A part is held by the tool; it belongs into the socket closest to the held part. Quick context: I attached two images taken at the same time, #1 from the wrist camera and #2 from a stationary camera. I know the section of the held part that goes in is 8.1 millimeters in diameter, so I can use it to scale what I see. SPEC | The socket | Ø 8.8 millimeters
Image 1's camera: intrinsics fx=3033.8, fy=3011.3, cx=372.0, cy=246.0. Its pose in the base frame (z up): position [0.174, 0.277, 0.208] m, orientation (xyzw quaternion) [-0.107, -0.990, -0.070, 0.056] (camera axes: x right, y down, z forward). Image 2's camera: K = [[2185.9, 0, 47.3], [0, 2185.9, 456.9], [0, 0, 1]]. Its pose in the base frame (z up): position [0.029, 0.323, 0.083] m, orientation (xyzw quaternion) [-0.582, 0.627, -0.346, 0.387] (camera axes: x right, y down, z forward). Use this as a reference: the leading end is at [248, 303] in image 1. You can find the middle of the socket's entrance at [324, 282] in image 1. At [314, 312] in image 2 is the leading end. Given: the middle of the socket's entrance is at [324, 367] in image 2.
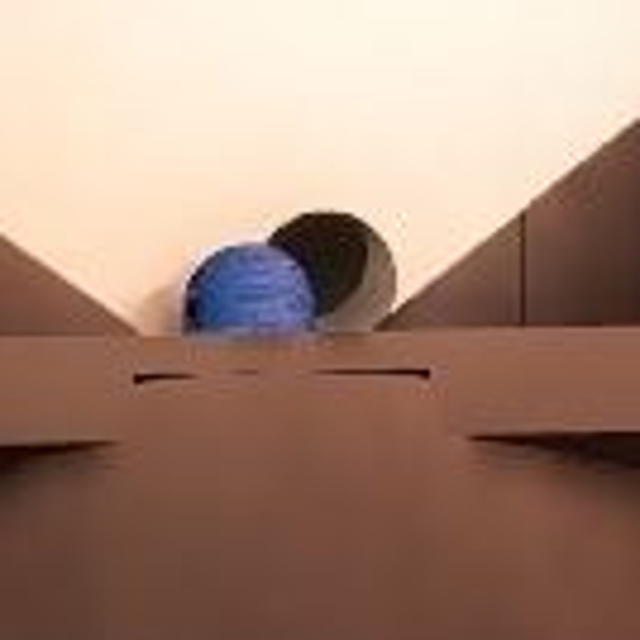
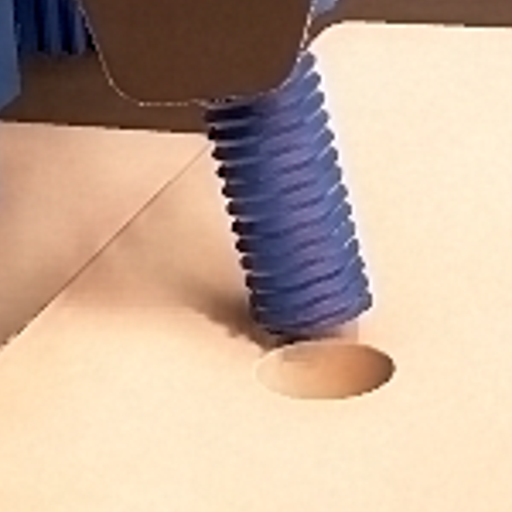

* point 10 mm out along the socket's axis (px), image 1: [343, 305]
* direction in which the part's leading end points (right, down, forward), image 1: [-0.06, -0.33, 0.94]
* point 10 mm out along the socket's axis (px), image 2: [320, 226]
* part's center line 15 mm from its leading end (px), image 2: [262, 101]
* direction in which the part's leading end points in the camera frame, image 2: [0.27, 0.89, 0.36]
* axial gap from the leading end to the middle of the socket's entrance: 1.8 mm
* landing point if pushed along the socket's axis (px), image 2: [314, 336]
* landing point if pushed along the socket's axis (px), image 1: [246, 299]
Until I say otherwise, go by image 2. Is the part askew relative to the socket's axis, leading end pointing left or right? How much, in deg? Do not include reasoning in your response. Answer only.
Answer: right, 11 degrees
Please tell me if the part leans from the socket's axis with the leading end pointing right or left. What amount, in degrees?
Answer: right, 11 degrees
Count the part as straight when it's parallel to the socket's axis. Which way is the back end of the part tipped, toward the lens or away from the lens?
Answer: Away from the lens
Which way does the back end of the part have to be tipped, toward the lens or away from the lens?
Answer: Toward the lens
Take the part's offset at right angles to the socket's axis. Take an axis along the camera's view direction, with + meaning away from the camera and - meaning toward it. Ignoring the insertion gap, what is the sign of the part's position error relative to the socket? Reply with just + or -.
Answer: +
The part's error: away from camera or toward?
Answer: Away from the camera.
